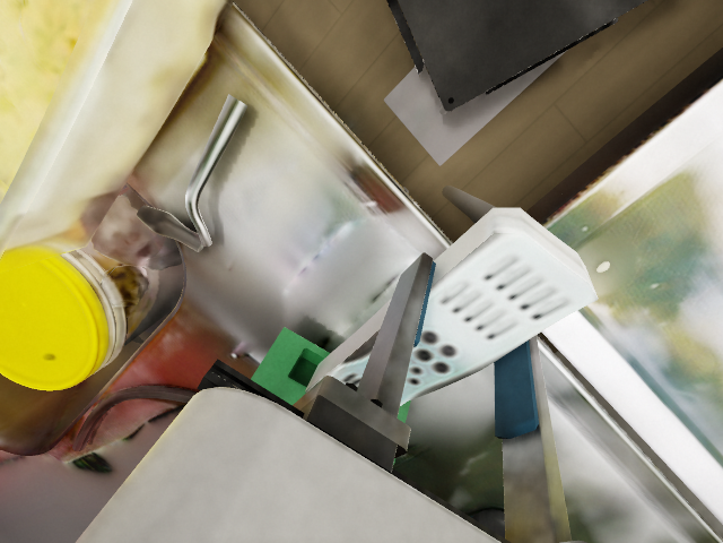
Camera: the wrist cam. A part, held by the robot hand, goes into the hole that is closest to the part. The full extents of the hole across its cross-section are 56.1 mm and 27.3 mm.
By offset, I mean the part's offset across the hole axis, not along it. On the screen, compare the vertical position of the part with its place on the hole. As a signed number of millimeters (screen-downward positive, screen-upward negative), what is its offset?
+14.0 mm
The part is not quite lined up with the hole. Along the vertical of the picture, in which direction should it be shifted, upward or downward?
Upward
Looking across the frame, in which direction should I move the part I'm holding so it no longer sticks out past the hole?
To the left.
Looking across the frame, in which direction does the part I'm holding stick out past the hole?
To the right.
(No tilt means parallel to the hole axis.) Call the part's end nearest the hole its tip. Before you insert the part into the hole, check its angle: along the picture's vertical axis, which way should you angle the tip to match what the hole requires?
Up
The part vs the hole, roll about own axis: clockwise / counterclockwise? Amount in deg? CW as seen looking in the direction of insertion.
Counterclockwise, 0.6°
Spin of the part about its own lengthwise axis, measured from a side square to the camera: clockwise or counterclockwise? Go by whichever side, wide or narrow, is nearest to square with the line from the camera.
Counterclockwise
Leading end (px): [342, 397]
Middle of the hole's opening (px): [328, 379]
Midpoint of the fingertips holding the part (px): [467, 305]
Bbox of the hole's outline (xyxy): [287, 346, 365, 413]
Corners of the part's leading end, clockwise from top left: [317, 363], [376, 401], [368, 432], [304, 392]
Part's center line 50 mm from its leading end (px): [381, 369]
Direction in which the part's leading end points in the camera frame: [-0.54, 0.58, 0.61]
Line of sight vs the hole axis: 26.0°
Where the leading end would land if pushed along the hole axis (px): [339, 399]
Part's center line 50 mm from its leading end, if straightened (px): [370, 374]
